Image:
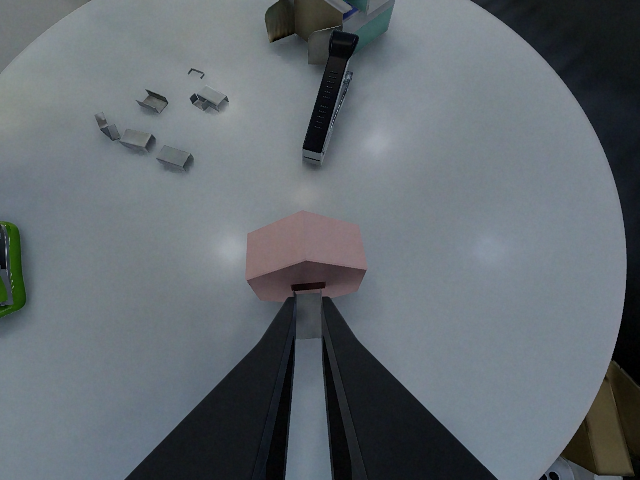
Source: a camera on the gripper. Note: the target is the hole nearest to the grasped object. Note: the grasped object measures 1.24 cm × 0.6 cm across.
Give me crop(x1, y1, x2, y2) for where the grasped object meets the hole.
crop(250, 270, 350, 370)
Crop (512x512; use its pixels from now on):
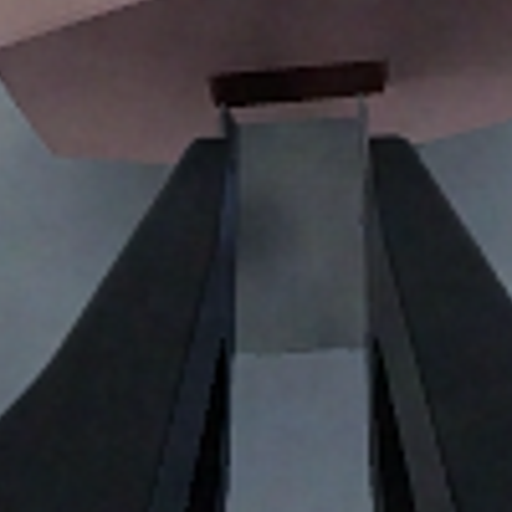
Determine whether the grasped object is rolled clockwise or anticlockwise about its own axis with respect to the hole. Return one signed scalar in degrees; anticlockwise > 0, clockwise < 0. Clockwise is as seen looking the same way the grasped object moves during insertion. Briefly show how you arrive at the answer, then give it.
Across its leading end, its midline runs from [225, 115] to [366, 105]
Matched to the hole, that would run from [224, 112] to [366, 108]
So it's rolled about 7° anticlockwise
Final answer: 7
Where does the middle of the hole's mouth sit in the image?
[299, 85]
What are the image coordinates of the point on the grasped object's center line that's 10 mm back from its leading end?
[296, 226]
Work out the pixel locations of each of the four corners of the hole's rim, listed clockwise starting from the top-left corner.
[205, 75], [388, 59], [385, 94], [215, 109]
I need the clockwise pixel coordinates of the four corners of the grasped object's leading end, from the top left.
[218, 104], [362, 94], [370, 117], [232, 126]
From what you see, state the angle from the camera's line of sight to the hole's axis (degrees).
71
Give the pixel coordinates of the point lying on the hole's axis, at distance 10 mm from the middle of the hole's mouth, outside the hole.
[308, 198]
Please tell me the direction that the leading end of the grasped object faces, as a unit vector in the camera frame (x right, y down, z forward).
[-0.03, -0.86, 0.51]
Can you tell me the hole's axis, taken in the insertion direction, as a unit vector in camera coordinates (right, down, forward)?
[-0.10, -0.87, 0.49]
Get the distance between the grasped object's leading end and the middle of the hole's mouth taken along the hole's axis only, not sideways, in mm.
2.4
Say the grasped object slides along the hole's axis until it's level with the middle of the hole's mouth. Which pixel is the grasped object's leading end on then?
[293, 84]
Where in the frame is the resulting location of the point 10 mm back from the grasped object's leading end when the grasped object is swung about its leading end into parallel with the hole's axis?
[304, 227]
